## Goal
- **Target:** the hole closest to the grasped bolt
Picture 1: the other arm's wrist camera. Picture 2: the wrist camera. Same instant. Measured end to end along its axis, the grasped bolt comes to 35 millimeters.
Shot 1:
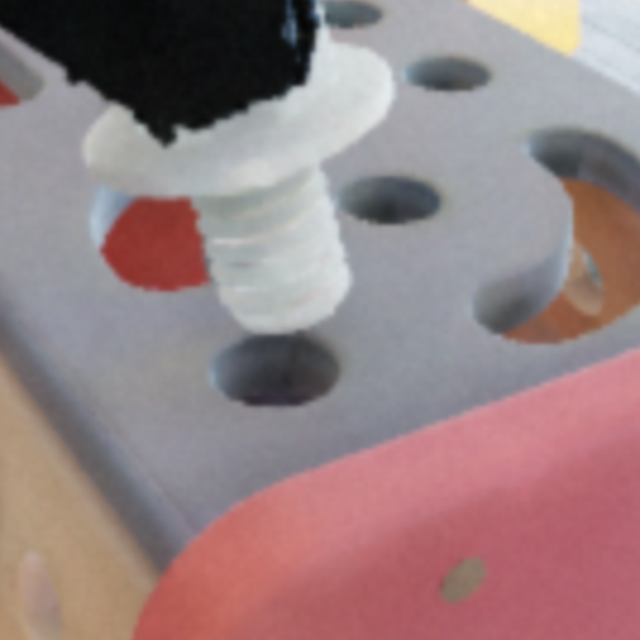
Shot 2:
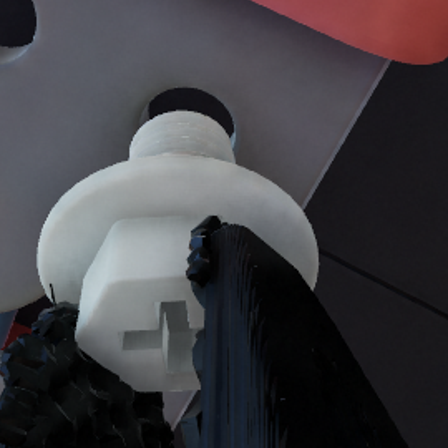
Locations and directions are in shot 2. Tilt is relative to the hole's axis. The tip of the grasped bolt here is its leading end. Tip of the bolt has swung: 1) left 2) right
1
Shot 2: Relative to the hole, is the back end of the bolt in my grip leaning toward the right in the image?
Yes
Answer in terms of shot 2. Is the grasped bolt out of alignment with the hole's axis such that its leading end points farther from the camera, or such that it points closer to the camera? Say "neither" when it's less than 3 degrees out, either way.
closer
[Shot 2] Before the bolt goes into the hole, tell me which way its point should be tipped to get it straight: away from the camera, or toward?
Away
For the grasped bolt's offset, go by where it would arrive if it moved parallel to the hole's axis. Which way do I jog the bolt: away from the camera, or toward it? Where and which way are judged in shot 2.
away
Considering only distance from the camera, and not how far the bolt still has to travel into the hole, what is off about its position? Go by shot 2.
It is too close to the camera
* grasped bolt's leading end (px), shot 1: (292, 306)
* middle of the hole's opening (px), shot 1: (275, 368)
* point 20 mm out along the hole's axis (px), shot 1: (276, 222)
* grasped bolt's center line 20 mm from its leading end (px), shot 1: (250, 151)
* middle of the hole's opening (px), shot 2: (186, 134)
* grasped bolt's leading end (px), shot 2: (183, 143)
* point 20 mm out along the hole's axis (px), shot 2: (166, 194)
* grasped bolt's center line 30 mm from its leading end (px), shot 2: (177, 300)
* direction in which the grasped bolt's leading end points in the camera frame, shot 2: [0.01, -0.68, 0.73]
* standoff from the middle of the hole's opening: 10.4 mm
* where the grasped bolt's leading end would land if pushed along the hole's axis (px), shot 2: (192, 115)
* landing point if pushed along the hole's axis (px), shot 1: (292, 381)
